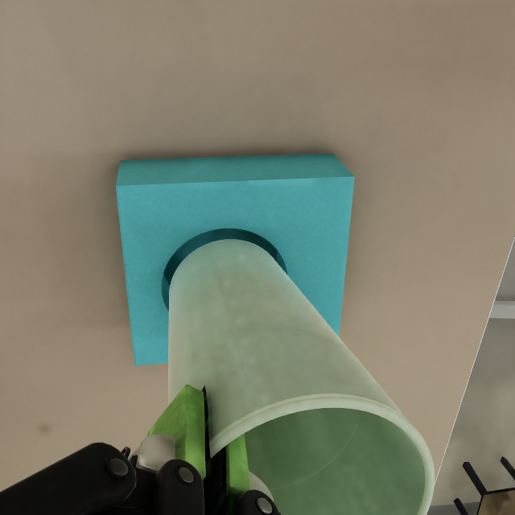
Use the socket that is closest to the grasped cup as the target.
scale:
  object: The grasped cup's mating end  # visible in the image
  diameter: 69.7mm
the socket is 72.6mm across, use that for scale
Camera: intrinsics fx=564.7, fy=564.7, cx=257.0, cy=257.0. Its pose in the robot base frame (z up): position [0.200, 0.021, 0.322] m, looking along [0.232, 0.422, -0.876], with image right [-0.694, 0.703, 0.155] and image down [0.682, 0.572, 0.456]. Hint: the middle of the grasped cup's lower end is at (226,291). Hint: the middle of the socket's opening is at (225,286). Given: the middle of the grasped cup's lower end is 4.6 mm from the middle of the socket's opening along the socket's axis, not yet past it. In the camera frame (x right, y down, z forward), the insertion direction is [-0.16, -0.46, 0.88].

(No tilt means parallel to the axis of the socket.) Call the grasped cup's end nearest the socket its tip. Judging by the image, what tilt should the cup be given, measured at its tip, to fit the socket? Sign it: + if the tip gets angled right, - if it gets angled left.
4°
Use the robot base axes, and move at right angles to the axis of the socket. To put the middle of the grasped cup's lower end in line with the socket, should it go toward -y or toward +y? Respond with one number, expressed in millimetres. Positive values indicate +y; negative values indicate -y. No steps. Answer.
-0.5
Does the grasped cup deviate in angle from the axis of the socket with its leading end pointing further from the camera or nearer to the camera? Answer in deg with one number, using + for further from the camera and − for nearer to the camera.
3
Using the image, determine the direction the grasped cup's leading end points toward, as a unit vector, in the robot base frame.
[0.09, 0.01, -1.00]
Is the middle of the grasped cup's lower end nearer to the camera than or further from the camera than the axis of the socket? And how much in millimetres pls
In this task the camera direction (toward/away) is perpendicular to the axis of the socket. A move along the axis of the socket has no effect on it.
Further, 0.7 mm
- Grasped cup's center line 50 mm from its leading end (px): (243,336)
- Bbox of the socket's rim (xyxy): [161, 228, 287, 338]
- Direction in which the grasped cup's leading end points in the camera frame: [-0.21, -0.39, 0.90]
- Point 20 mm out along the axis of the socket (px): (229,304)
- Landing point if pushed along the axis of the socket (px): (225,287)
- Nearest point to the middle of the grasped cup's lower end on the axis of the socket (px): (226,290)
